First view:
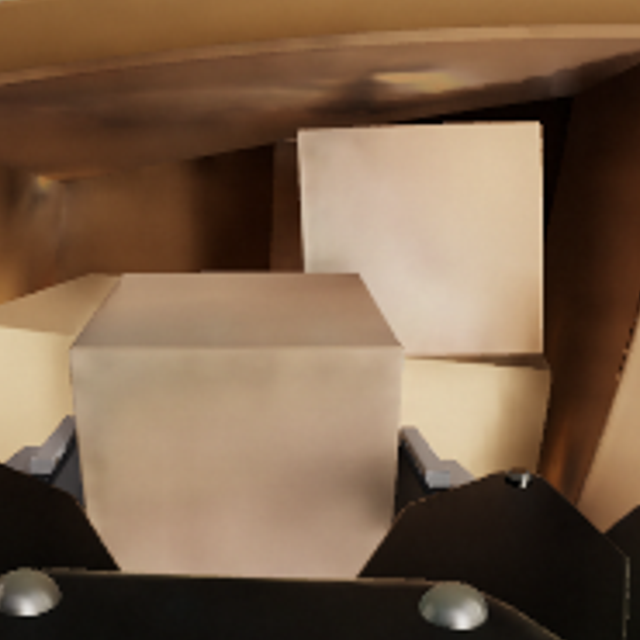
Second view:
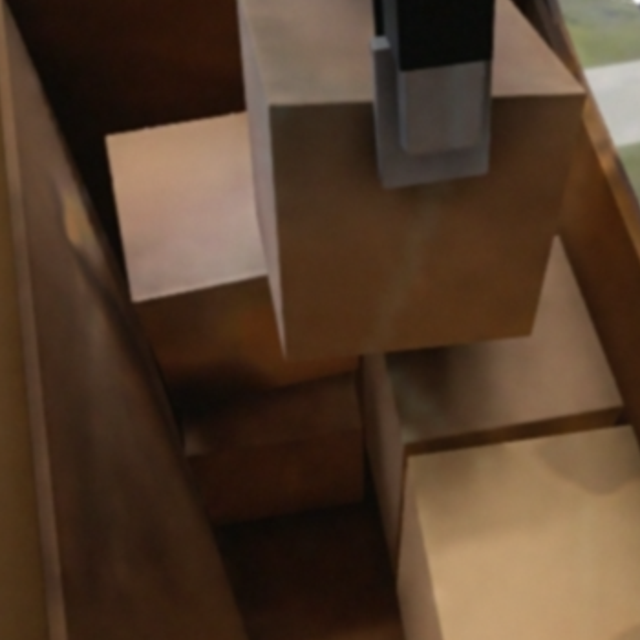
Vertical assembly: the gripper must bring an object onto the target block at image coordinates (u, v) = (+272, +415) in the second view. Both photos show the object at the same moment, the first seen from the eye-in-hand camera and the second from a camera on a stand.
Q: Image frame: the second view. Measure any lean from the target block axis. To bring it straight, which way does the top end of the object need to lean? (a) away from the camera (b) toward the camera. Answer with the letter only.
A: b
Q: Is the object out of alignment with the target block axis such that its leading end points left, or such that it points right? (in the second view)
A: Left
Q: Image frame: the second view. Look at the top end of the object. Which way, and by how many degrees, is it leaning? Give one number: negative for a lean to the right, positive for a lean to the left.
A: -5°
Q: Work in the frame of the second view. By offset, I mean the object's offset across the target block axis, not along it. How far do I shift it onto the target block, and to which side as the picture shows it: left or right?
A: 34.3 mm to the left
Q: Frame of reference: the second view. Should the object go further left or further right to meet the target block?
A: left
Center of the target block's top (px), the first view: (301, 224)
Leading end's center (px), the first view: (243, 380)
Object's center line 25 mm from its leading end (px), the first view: (244, 424)
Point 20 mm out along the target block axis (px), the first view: (290, 229)
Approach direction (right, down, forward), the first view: [0.23, -0.14, 0.96]
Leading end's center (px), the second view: (385, 272)
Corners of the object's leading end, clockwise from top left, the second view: (255, 213), (462, 202), (533, 340), (285, 363)
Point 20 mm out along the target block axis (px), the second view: (264, 381)
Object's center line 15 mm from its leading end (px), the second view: (389, 219)
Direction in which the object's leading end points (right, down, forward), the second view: [-0.08, 0.69, 0.72]
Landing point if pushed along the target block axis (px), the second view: (382, 405)
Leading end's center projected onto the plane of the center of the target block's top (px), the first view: (289, 327)
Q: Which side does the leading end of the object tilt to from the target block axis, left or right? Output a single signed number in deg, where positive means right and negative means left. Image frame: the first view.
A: -14
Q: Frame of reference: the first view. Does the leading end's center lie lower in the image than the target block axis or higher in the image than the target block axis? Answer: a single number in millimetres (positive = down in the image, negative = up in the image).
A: 34.1
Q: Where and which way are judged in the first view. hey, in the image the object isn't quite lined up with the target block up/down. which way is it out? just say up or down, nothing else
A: down
